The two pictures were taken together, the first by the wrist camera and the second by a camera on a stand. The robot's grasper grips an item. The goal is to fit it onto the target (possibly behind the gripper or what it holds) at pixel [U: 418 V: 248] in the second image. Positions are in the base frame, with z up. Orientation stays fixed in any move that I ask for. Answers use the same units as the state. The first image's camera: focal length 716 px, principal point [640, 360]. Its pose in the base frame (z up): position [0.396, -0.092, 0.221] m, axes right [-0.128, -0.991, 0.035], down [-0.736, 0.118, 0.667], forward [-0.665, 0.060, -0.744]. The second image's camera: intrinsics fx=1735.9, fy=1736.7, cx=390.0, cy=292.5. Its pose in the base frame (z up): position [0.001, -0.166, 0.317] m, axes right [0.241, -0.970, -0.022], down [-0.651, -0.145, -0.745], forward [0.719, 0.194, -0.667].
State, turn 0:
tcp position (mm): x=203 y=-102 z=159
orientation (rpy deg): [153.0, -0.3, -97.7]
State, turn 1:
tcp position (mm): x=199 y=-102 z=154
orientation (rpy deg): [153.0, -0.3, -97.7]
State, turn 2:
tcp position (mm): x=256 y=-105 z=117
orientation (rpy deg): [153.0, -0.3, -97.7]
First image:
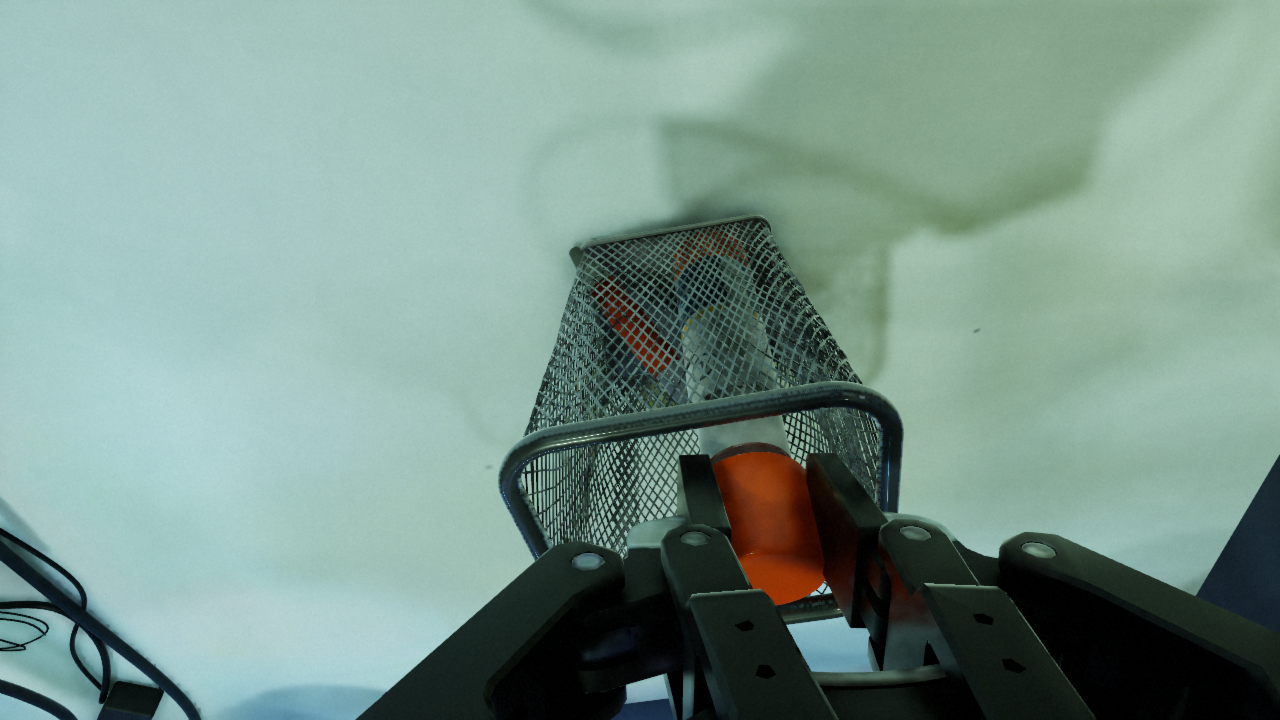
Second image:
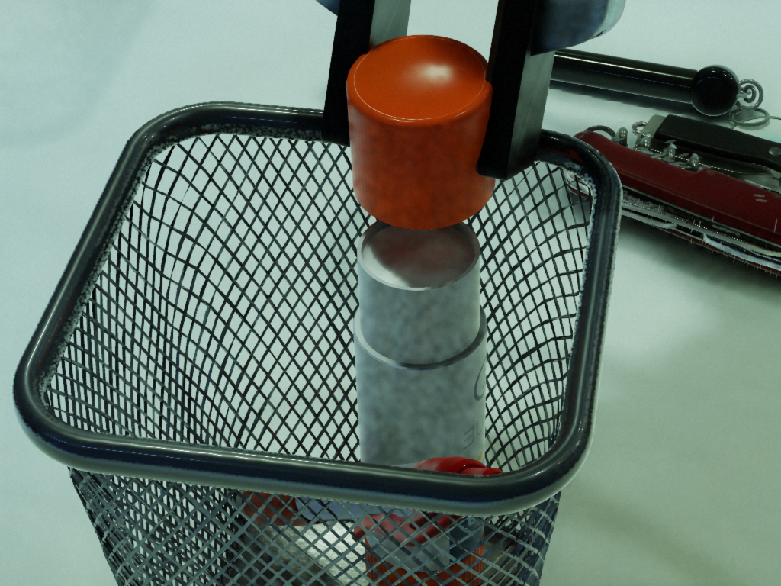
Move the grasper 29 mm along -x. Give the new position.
x=227 y=-105 z=117
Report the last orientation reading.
[153.0, -0.3, -97.7]
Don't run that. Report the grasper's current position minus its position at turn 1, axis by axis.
x=57 y=-3 z=-37
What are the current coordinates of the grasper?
x=256 y=-105 z=117
